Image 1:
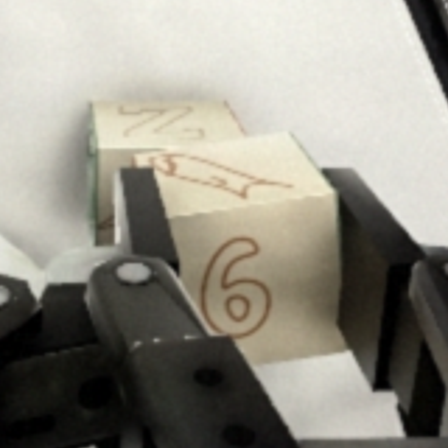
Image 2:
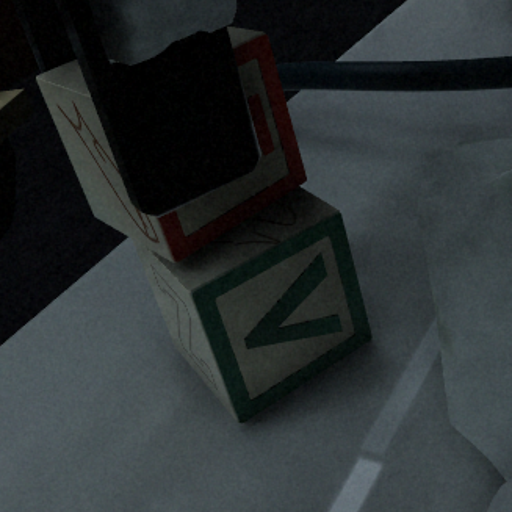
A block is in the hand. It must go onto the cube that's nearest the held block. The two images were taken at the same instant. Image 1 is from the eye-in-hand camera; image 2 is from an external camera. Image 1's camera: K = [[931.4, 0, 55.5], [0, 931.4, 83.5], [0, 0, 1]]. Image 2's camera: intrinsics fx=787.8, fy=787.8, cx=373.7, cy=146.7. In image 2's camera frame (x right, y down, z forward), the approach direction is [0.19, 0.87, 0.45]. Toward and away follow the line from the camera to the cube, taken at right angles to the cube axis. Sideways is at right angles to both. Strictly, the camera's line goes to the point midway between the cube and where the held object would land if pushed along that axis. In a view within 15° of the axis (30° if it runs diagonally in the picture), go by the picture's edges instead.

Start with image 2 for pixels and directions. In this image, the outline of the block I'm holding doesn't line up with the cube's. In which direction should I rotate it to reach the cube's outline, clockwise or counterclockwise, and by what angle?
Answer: Clockwise, 9°.
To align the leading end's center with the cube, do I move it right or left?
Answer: right
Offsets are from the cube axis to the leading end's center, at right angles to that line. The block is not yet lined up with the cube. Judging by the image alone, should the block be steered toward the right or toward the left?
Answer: Toward the right
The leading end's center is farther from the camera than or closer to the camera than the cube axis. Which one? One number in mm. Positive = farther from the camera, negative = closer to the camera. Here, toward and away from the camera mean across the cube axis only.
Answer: 8
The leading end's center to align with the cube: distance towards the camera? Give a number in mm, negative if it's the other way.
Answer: 8
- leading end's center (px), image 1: (218, 213)
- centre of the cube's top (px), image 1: (172, 217)
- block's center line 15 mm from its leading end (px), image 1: (233, 247)
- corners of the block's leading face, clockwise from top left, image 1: (130, 154), (290, 130), (302, 269), (150, 291)
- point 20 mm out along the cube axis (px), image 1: (186, 265)
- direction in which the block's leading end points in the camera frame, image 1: [-0.01, -0.28, 0.96]
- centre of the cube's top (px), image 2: (229, 218)
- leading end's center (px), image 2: (199, 199)
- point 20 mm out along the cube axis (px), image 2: (197, 121)
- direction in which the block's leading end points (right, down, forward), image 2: [0.20, 0.87, 0.44]
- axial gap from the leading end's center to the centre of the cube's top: 2 mm
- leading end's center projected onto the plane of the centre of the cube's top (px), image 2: (202, 207)
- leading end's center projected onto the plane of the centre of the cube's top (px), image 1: (217, 209)
